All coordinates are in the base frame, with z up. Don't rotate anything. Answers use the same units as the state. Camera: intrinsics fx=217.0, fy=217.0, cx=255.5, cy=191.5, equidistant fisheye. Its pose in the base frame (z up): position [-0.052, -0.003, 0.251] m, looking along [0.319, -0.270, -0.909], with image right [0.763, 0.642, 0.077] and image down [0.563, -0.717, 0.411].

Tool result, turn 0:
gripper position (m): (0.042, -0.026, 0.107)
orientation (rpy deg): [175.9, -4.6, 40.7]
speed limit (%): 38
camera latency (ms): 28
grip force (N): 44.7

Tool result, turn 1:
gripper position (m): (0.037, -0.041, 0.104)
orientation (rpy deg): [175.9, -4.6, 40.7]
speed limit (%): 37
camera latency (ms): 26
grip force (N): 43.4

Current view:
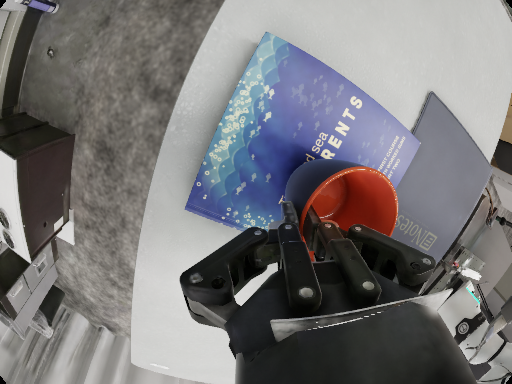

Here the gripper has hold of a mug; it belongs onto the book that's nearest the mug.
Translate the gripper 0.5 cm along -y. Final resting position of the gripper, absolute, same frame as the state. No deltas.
(0.037, -0.046, 0.104)
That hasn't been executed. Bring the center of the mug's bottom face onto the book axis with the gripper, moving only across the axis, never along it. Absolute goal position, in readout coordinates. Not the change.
(0.027, -0.023, 0.104)
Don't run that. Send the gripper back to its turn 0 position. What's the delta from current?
(0.005, 0.015, 0.003)
